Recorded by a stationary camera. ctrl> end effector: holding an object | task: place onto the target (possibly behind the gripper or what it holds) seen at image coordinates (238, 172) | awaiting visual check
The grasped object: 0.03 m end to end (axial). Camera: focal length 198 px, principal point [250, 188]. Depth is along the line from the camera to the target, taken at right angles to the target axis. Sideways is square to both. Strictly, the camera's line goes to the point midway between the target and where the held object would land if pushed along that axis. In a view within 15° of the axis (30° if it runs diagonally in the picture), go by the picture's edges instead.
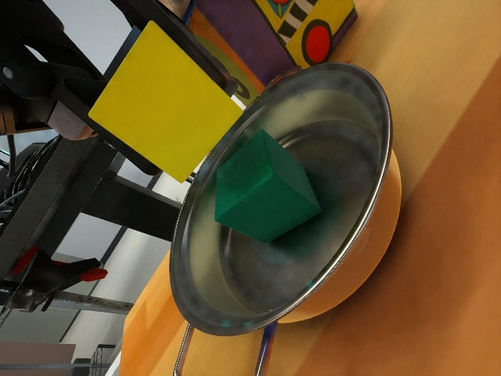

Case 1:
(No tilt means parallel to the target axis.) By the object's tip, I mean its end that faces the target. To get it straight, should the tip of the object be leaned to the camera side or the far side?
Lean it 12° to the far side.

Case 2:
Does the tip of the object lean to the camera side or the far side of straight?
It leans to the camera side, by 12°.

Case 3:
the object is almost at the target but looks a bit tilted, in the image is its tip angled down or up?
its tip is angled down.

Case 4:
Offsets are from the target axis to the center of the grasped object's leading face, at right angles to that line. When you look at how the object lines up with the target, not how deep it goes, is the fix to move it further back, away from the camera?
No

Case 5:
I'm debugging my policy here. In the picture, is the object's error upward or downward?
Upward

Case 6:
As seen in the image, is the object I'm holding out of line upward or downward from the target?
upward
